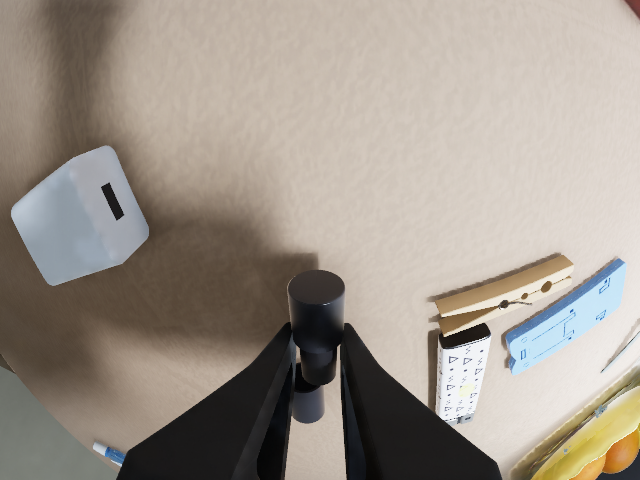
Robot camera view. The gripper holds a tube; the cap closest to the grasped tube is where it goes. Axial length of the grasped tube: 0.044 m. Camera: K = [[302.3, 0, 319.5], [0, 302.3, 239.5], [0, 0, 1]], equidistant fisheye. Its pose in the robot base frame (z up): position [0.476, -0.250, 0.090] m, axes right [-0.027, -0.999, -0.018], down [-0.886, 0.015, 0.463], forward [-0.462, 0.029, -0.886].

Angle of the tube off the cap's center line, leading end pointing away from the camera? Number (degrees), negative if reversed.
+1
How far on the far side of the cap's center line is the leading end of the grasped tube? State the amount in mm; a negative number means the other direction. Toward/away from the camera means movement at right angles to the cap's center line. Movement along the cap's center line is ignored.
-6.9
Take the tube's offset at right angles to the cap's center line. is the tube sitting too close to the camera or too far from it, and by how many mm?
too close to the camera, 6.9 mm
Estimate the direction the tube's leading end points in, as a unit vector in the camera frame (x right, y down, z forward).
[0.02, 0.87, 0.48]
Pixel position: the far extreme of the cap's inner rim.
(303, 363)
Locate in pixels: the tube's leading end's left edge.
(301, 372)
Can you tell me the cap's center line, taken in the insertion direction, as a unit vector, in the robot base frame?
[-1.00, 0.00, 0.00]
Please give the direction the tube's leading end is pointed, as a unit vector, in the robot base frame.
[-1.00, 0.01, -0.02]
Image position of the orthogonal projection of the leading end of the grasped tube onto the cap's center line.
(302, 359)
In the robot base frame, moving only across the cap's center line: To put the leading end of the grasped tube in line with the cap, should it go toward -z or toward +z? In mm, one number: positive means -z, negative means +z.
+6.2
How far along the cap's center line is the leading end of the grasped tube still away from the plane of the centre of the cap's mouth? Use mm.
11.9 mm
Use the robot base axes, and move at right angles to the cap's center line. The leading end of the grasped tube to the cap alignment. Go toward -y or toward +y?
+y
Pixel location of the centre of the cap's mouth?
(303, 376)
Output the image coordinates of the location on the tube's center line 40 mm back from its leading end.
(316, 294)
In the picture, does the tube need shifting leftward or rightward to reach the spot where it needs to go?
It needs shifting leftward.
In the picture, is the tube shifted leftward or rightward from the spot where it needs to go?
It's shifted rightward.
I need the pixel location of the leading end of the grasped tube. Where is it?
(319, 371)
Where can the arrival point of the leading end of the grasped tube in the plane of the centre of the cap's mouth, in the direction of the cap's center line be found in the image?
(319, 388)
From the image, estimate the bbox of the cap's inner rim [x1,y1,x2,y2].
[286, 363, 321, 391]
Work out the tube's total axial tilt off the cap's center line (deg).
2°
